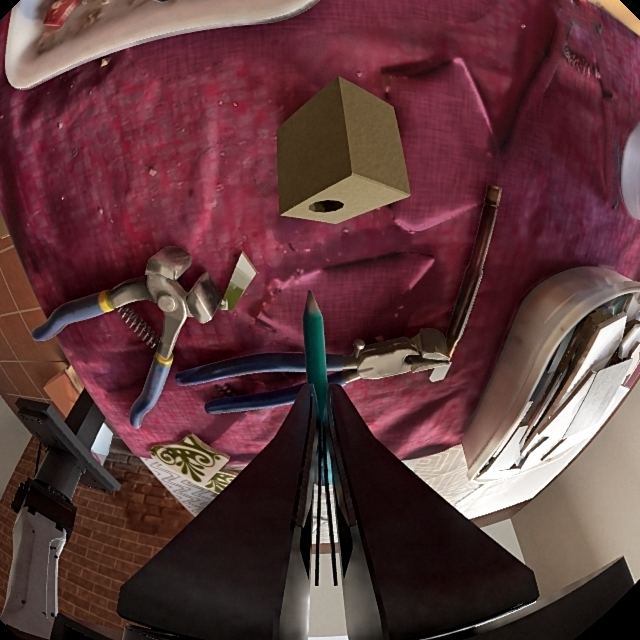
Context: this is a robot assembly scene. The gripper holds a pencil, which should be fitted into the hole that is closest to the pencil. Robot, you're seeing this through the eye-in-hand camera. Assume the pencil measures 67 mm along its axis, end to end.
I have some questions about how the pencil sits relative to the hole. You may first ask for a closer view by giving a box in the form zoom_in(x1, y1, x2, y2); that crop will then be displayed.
zoom_in(170, 120, 430, 380)
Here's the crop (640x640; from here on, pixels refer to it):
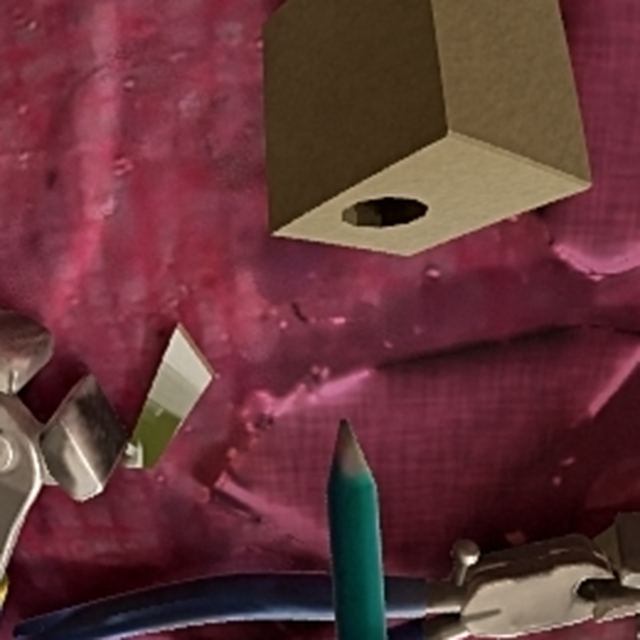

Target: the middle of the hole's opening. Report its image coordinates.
(384, 213)

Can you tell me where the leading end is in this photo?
(344, 419)

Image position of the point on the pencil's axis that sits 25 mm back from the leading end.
(356, 605)

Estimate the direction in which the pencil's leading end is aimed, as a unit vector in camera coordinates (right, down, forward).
[-0.07, -1.00, 0.05]

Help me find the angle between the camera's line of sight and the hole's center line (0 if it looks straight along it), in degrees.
69.7°

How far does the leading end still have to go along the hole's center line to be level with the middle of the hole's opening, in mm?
28.2 mm

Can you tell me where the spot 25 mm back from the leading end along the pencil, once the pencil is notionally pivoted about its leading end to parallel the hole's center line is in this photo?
(357, 603)

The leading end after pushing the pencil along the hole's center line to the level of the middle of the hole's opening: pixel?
(330, 221)

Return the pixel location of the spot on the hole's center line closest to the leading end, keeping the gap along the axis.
(400, 414)

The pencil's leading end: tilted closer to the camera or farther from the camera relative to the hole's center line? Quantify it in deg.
farther, 4.1°

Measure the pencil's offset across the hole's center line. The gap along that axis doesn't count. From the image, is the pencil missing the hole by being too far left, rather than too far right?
Yes
